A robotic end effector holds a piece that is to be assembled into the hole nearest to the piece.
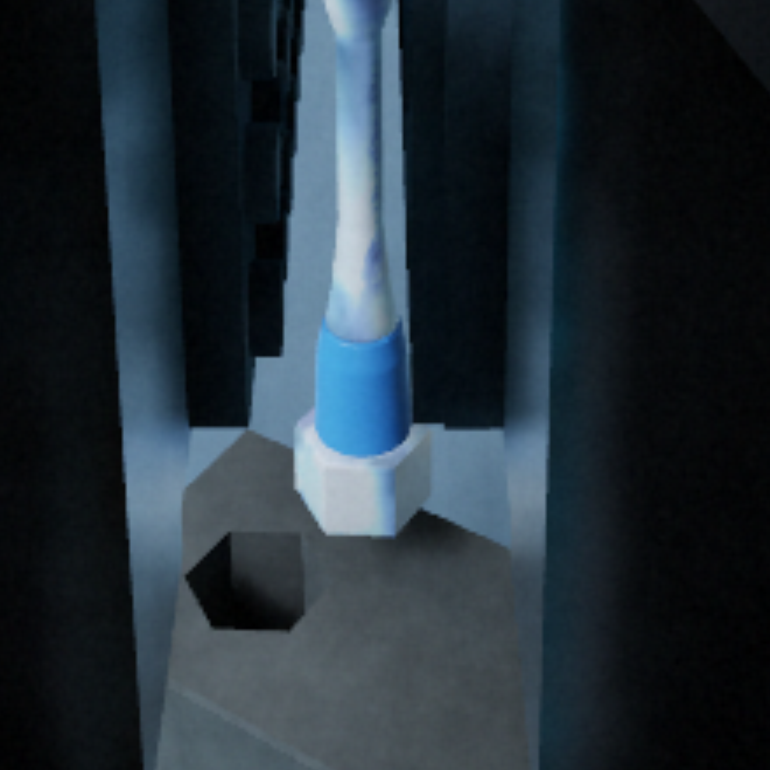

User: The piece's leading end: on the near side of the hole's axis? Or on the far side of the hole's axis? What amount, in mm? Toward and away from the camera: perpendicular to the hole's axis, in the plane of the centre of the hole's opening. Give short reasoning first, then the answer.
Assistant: Leading end at (363, 495), hole at (258, 579)
Gap along the axis ≈ 4.6 mm
Pushed straight in, it lands at (365, 547)
Its miss has a component of 26.0 px to the far side
Scale that way ≈ 10.59 px/mm
Offset = 26.0 / 10.59 = 2.5 mm
So: Far side, 2.5 mm

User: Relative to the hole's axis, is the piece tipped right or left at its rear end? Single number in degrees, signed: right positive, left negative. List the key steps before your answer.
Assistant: Leading end at (363, 495)
30 mm back along its center line: (359, 120)
If it were straight, that would be at (353, 123)
The difference has a component of 6.0 px right
At about 15.31 px/mm, that's 6.0 / 15.31 = 0.4 mm
Its rear end leans asin(0.4 / 30) = 1° that way, so its leading end points left
So: 1

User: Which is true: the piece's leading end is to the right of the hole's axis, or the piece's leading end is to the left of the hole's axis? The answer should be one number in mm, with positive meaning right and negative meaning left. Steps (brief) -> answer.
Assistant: Leading end at (363, 495), hole at (258, 579)
Gap along the axis ≈ 4.6 mm
Pushed straight in, it lands at (365, 547)
Its miss has a component of 108.2 px right
Scale that way ≈ 14.17 px/mm
Offset = 108.2 / 14.17 = 7.6 mm
So: 7.6

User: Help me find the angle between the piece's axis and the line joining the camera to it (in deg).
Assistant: 49°

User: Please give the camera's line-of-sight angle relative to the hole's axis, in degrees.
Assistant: 46°

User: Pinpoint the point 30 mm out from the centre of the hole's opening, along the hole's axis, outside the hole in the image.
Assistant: (239, 211)
